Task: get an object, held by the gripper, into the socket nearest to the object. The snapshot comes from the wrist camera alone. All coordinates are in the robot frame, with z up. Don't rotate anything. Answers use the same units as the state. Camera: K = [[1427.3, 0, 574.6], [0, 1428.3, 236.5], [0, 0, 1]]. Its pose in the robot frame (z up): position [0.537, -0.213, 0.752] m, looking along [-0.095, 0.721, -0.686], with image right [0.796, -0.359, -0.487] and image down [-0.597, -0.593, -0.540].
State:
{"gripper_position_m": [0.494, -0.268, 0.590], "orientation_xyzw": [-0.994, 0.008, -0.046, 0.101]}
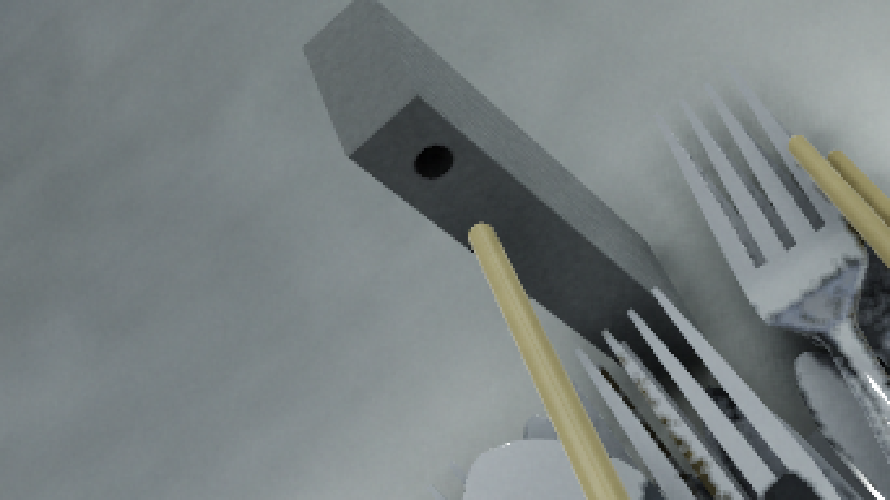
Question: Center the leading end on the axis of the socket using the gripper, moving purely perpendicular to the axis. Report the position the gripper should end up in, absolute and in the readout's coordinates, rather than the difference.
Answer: [0.494, -0.268, 0.596]
